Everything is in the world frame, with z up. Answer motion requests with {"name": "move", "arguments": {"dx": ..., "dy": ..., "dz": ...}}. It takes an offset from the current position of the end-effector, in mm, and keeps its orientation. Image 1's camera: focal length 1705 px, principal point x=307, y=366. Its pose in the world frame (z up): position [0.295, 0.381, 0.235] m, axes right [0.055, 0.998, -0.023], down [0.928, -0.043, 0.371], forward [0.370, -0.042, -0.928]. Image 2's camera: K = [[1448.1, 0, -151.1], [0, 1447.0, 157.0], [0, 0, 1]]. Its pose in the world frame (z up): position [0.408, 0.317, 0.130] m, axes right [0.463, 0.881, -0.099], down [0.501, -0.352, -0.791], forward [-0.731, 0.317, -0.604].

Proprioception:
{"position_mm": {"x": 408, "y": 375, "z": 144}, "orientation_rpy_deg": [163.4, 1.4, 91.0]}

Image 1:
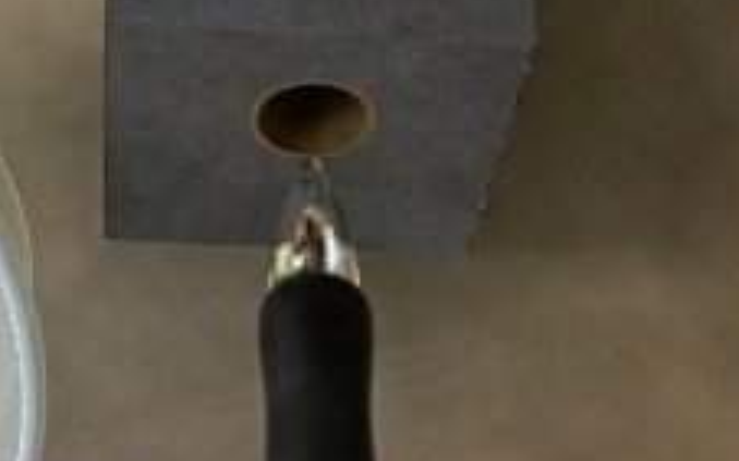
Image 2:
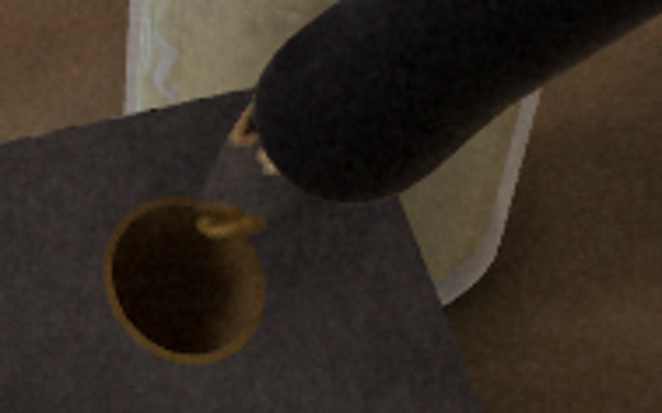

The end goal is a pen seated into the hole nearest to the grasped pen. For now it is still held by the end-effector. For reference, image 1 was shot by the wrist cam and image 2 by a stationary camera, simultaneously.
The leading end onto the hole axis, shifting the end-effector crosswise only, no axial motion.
{"name": "move", "arguments": {"dx": 2, "dy": 0, "dz": -2}}
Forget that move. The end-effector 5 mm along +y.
{"name": "move", "arguments": {"dx": 0, "dy": 5, "dz": 0}}
